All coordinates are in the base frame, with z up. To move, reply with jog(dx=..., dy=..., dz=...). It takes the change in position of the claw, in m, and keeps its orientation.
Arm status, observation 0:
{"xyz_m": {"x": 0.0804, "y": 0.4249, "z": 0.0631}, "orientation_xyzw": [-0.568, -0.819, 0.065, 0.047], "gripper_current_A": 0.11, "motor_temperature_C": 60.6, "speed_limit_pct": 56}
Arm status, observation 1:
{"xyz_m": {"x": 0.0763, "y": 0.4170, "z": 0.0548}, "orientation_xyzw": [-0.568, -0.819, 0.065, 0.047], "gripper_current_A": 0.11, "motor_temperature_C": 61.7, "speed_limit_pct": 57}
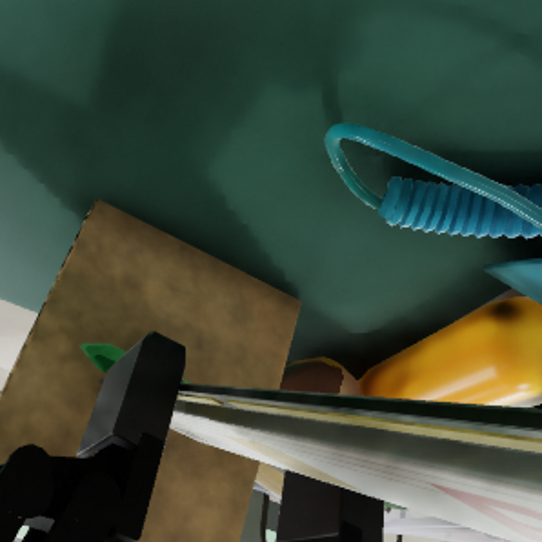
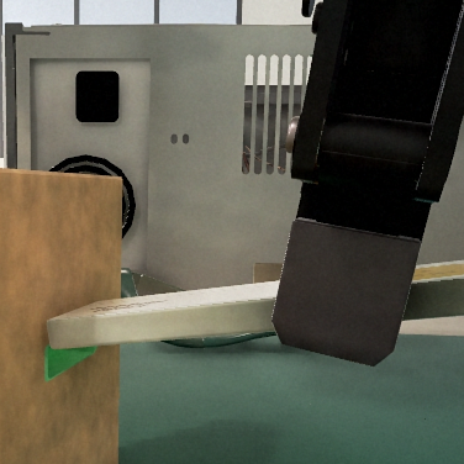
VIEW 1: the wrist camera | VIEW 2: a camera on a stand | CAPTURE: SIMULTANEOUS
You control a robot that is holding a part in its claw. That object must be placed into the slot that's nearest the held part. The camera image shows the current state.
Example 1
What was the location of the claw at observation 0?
{"x": 0.0804, "y": 0.4249, "z": 0.0631}

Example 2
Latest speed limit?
57%
